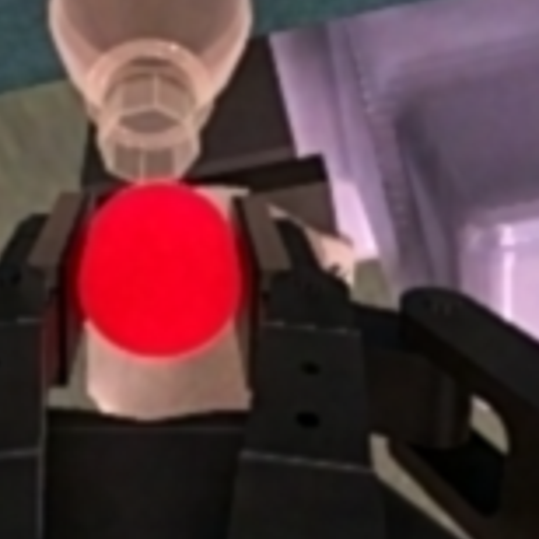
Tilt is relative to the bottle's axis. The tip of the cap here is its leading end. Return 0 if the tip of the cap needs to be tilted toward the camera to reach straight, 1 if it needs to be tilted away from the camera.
0

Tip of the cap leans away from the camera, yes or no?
Yes

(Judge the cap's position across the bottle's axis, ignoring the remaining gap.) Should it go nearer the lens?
Yes

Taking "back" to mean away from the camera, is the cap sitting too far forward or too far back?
too far back

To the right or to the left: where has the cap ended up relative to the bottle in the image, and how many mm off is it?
To the right, 3.0 mm

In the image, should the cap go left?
Yes

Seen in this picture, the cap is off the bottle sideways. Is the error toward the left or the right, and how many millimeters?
Toward the right, 3.0 mm
